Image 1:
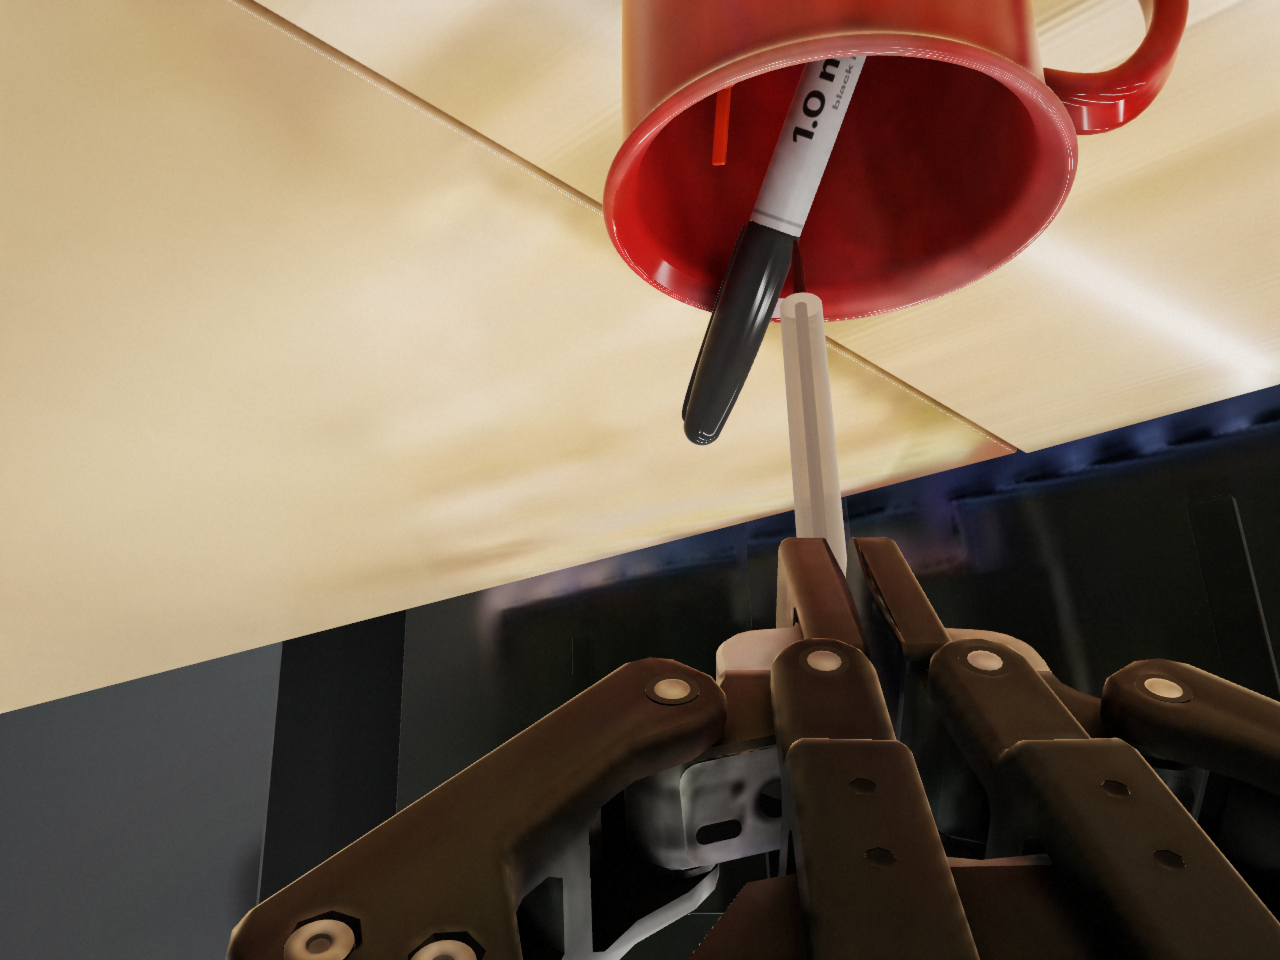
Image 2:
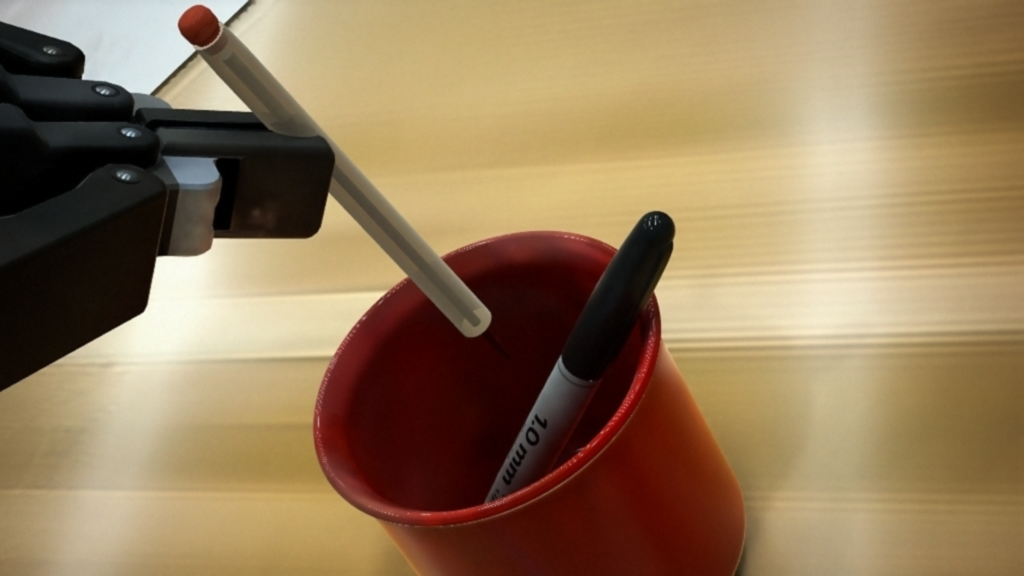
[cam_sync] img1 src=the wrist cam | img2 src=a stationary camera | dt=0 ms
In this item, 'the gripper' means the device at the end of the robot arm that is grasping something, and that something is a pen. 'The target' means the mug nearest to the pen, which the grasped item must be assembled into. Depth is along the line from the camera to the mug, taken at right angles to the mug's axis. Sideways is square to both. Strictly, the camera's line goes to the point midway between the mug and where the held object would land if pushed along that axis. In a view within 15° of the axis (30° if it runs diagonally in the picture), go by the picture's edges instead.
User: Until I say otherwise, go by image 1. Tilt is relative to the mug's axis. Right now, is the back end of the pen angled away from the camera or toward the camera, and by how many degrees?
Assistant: Toward the camera, 8.5 degrees

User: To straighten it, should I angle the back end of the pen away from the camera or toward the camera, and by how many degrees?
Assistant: Away from the camera, 8.5 degrees

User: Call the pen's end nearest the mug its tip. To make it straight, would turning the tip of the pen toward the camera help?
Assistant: Yes

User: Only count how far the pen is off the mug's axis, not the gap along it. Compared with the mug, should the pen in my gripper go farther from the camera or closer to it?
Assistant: It should go closer to the camera.

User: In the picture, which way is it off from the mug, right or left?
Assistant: left

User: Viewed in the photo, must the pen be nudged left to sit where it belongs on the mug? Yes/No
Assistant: No
